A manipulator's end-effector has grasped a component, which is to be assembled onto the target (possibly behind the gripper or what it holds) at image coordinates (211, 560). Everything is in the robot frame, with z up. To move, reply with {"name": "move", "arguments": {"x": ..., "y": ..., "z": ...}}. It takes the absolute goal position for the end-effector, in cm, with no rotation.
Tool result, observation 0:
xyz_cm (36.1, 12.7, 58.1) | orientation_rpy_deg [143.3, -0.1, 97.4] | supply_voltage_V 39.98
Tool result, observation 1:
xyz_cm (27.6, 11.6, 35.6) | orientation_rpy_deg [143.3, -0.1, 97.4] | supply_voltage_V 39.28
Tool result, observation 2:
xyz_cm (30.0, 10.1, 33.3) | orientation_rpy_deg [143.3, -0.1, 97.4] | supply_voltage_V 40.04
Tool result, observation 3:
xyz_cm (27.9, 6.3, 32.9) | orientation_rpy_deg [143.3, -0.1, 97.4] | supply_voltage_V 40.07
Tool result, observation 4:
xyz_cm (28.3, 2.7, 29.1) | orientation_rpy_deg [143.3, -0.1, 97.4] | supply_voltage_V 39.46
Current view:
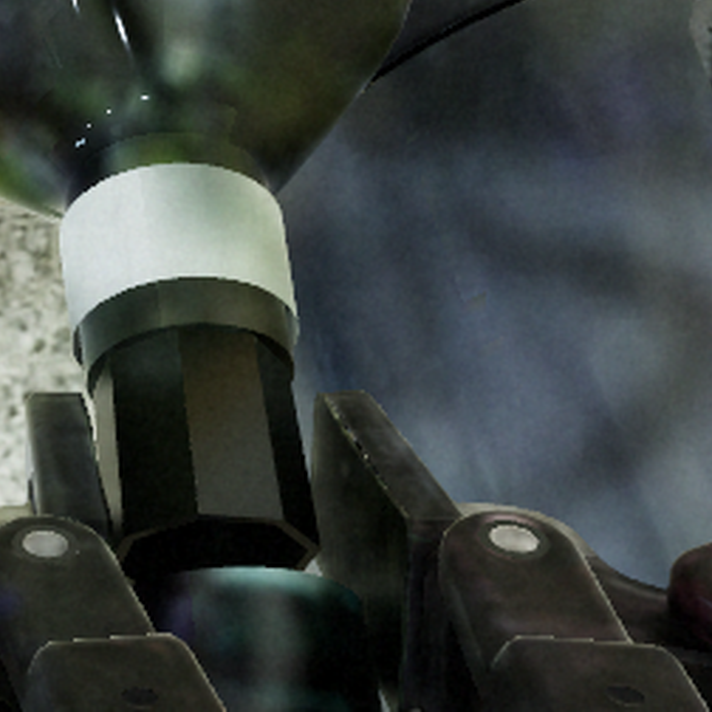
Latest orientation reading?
[143.3, -0.1, 97.4]

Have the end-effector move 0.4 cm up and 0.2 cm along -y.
{"name": "move", "arguments": {"x": 28.3, "y": 2.5, "z": 29.5}}

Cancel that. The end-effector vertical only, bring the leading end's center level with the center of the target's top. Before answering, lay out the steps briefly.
Now at (28.3, 2.7, 29.1)
Move by (0.0, 0.0, -0.9)
x: 28.3 + 0.0 = 28.3
y: 2.7 + 0.0 = 2.7
z: 29.1 - 0.9 = 28.2
Final answer: {"name": "move", "arguments": {"x": 28.3, "y": 2.7, "z": 28.2}}
